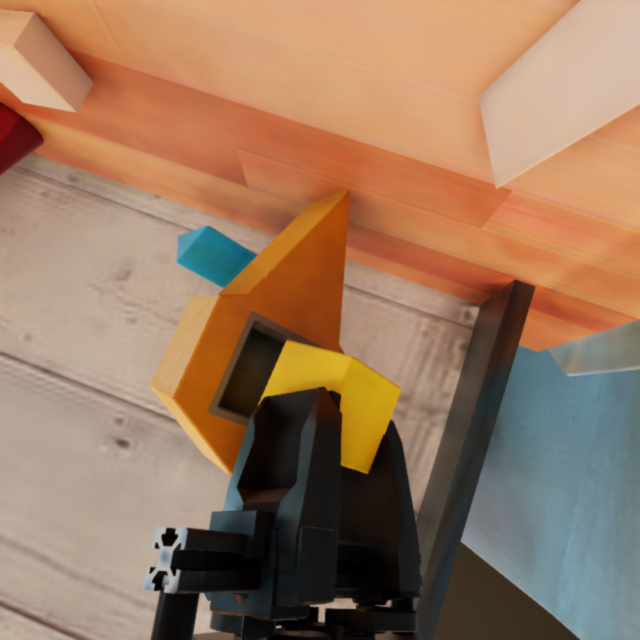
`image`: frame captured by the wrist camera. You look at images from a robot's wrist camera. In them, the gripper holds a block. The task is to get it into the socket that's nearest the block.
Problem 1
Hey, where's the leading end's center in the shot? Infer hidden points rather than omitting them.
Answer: (296, 394)
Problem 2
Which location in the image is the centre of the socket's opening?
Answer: (274, 379)
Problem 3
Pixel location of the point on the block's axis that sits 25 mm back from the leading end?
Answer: (352, 415)
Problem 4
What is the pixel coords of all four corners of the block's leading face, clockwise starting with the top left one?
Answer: (285, 338), (336, 369), (306, 444), (248, 423)
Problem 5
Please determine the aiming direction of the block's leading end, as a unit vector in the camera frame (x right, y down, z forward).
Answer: [-0.71, -0.13, 0.69]
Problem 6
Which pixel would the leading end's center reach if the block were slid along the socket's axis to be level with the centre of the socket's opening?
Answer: (272, 386)
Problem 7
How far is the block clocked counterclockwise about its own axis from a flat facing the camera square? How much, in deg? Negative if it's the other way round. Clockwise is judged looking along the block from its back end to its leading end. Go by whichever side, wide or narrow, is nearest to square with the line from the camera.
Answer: -3
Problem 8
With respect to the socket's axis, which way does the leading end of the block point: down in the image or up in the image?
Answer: Up
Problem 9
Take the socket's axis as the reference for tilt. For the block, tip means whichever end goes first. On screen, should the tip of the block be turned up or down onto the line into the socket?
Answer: down
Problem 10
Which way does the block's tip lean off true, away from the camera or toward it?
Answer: Toward
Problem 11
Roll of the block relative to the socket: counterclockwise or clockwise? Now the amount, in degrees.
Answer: Clockwise, 1°
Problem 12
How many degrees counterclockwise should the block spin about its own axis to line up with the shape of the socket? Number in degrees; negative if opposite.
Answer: 1
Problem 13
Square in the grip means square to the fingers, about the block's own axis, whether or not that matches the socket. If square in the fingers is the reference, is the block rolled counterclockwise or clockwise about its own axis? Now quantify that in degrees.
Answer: 0°
